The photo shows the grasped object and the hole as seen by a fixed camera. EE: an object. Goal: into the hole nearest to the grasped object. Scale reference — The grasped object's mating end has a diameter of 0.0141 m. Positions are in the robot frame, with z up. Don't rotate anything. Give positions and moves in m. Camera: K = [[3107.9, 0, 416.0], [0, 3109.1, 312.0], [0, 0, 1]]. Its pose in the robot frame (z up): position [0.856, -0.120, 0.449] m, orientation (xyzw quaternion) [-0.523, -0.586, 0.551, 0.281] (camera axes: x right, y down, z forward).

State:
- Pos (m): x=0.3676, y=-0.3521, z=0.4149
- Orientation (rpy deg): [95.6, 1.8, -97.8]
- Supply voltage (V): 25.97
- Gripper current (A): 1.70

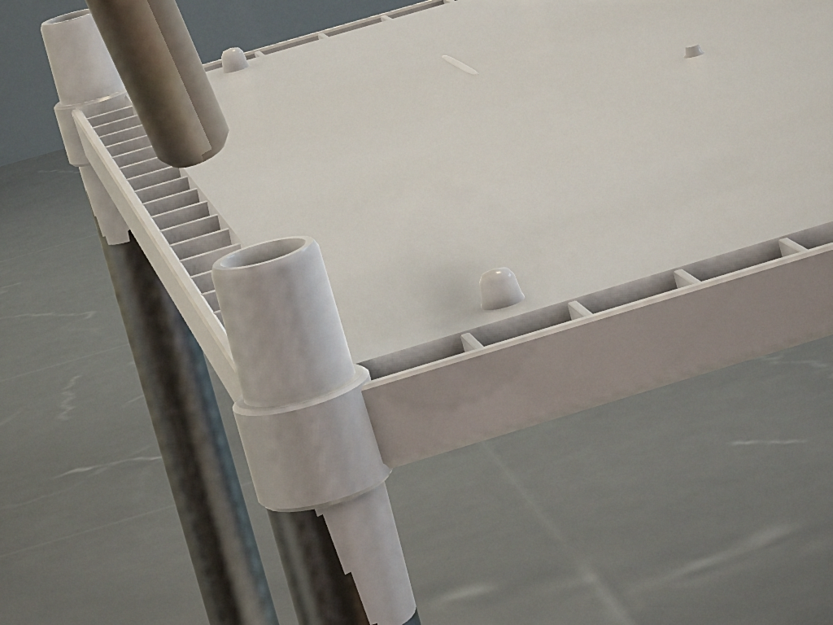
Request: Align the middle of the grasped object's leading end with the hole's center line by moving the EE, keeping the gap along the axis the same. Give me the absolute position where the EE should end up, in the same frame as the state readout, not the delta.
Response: x=0.3691, y=-0.3441, z=0.4149
